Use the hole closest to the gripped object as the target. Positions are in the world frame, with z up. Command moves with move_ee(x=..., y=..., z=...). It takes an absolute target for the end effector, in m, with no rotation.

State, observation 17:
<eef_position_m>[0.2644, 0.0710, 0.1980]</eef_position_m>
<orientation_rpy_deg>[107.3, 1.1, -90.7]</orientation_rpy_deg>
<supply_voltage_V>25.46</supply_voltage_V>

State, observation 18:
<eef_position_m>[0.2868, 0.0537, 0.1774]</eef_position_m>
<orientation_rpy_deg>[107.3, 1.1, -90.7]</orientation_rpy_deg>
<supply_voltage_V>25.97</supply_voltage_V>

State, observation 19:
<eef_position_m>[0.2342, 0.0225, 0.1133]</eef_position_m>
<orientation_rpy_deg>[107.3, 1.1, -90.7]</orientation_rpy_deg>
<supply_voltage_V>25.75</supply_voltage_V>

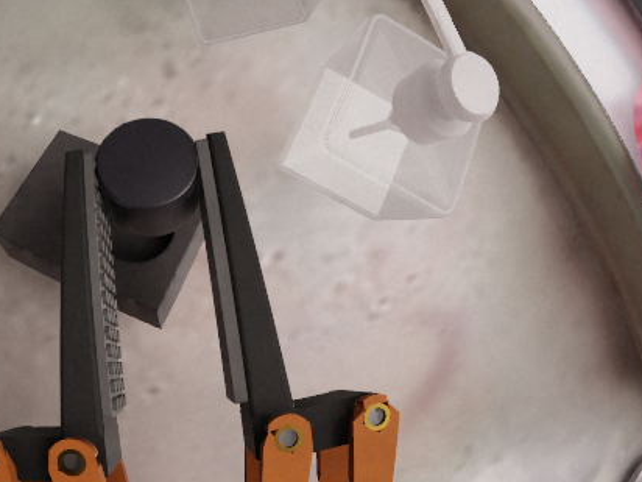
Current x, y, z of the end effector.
[0.2342, 0.0225, 0.1133]
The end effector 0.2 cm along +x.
move_ee(x=0.2362, y=0.0225, z=0.1133)
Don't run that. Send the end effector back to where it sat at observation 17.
move_ee(x=0.2644, y=0.0710, z=0.1980)
